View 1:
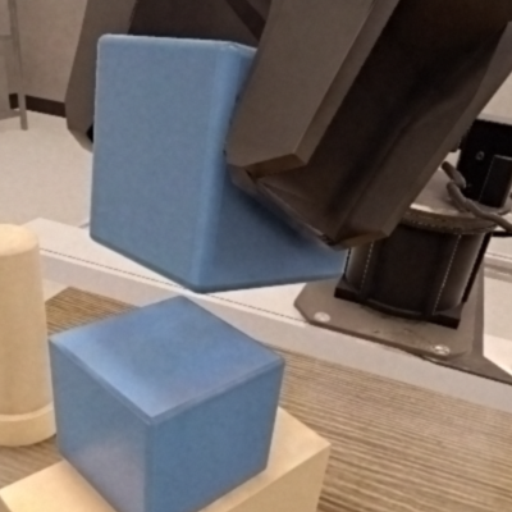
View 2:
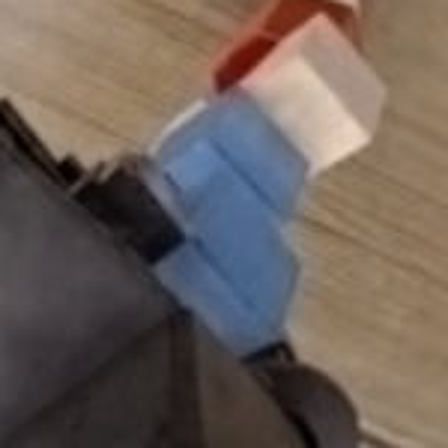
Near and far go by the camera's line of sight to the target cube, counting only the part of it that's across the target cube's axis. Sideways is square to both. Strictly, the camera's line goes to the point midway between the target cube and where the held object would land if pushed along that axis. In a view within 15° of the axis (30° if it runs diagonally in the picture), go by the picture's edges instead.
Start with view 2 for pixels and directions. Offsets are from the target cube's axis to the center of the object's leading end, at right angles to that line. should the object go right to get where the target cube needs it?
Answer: no
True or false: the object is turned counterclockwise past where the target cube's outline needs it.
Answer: False
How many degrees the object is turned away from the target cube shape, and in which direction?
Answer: 2.8° clockwise
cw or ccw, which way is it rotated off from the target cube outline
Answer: cw
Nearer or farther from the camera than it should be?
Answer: nearer
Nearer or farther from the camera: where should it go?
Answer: farther
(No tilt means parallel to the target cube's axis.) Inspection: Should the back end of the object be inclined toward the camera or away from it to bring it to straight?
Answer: The back end should be inclined 9.8° away from the camera.
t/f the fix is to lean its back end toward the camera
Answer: false
